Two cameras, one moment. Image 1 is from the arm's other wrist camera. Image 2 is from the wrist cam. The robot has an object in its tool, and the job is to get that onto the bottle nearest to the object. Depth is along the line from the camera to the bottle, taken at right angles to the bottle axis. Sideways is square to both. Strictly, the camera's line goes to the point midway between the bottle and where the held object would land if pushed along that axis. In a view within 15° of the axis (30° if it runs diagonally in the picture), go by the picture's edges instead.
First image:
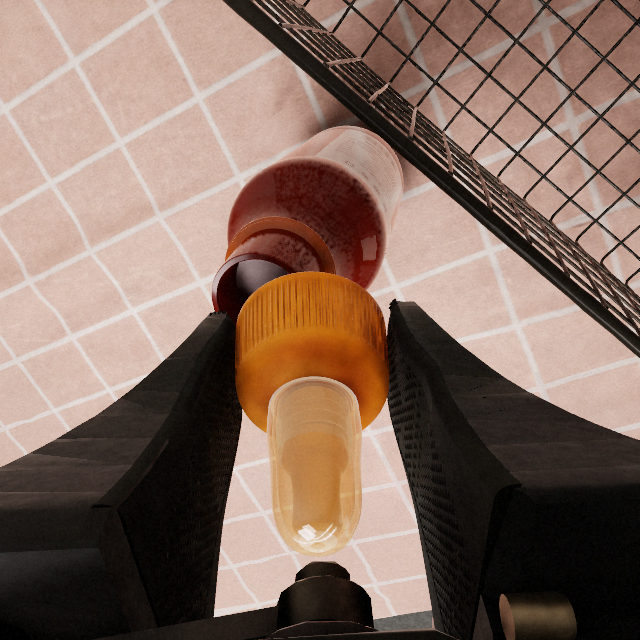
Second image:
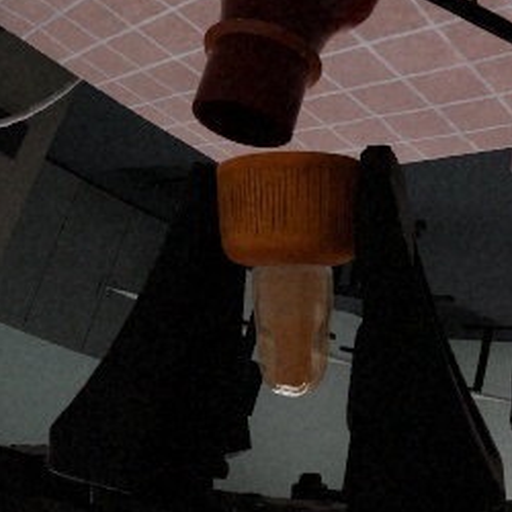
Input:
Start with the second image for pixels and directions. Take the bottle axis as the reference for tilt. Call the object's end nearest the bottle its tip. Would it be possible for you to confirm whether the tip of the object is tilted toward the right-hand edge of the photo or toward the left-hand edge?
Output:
It is tilted toward the left-hand edge.
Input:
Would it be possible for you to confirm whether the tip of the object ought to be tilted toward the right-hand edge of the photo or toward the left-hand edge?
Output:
It ought to be tilted toward the right-hand edge.
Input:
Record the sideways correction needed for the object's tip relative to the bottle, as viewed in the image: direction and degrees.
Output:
Right, 16.3°
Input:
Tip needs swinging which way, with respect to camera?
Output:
Away from the camera.
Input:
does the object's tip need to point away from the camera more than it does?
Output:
yes
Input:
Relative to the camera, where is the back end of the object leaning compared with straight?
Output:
Away from the camera
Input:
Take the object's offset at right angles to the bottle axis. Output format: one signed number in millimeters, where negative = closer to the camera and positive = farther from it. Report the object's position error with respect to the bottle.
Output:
-4
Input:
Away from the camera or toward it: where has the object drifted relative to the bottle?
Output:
Toward it
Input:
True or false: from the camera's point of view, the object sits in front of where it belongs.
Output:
True
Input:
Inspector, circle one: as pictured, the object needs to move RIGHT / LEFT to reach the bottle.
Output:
Left
